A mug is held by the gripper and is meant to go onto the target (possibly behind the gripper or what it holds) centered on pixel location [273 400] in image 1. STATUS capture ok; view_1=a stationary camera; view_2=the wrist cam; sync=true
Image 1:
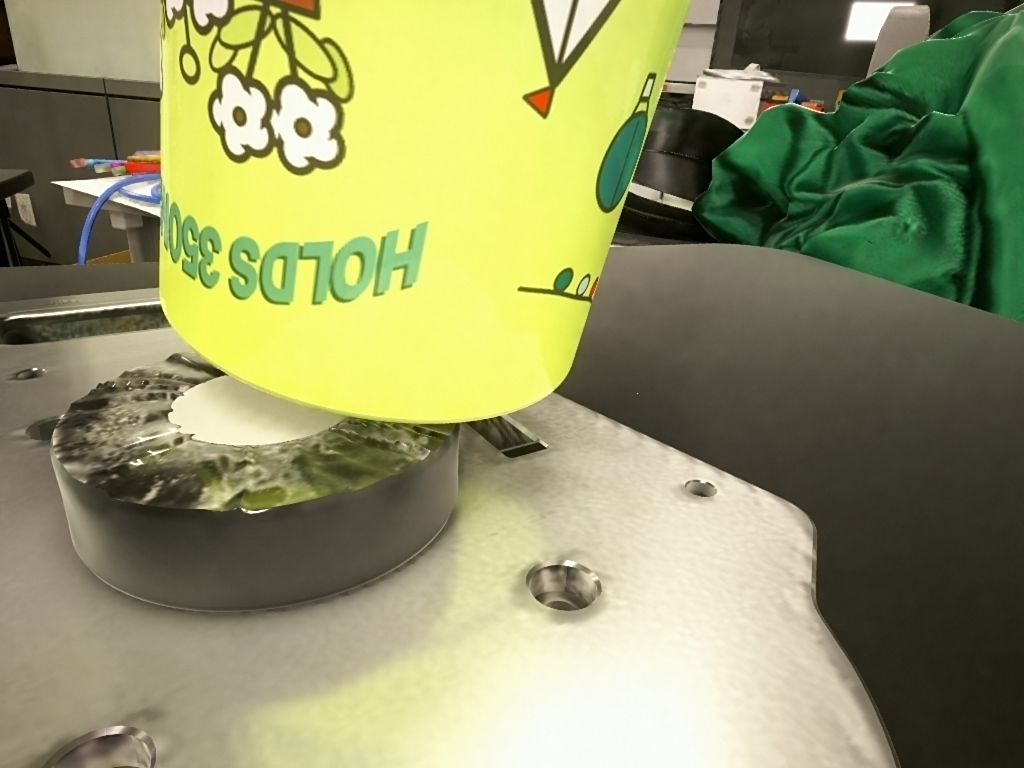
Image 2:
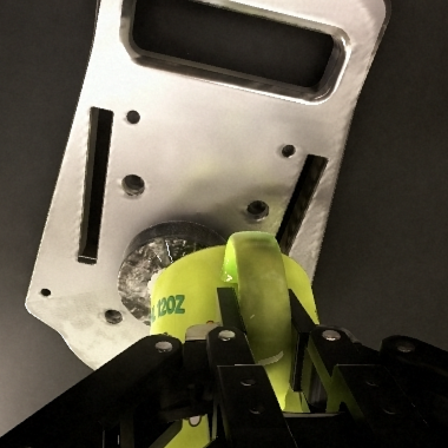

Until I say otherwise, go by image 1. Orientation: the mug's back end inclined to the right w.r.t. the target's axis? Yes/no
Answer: Yes

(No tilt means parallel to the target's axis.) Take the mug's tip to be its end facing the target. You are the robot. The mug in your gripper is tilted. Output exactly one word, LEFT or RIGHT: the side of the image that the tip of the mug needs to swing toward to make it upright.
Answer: RIGHT

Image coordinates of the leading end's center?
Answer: (381, 308)

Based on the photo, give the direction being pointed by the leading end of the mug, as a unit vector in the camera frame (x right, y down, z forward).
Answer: [-0.25, 0.83, 0.50]

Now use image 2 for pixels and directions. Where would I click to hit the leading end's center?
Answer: (230, 297)

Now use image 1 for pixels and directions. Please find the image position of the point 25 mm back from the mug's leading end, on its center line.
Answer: (400, 197)

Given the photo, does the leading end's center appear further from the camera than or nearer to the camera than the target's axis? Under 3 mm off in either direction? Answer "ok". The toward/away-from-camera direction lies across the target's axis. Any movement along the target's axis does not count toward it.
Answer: Further

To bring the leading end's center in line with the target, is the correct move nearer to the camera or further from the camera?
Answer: Nearer

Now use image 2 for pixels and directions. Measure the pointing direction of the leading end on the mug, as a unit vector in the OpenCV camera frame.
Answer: [0.00, -0.74, 0.67]

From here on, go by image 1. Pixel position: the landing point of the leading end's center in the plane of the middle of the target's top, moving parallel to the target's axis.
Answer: (382, 357)

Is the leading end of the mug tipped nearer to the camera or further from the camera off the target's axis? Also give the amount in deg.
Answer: Further, 10°

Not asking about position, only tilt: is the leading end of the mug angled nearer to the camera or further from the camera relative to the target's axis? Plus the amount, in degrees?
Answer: Further, 10°

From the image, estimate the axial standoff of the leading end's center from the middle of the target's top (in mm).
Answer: 11 mm

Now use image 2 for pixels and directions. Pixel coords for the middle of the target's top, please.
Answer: (178, 291)

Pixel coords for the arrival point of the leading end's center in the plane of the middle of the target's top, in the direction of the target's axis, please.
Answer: (229, 284)

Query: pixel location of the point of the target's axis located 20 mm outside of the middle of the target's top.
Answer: (176, 314)

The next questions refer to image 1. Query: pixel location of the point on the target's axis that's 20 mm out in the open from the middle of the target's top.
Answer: (264, 298)

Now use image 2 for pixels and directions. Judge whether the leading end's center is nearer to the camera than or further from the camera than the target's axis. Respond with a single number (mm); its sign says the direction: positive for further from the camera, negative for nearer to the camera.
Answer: -6

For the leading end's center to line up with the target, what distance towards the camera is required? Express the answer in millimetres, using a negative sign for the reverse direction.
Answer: -6
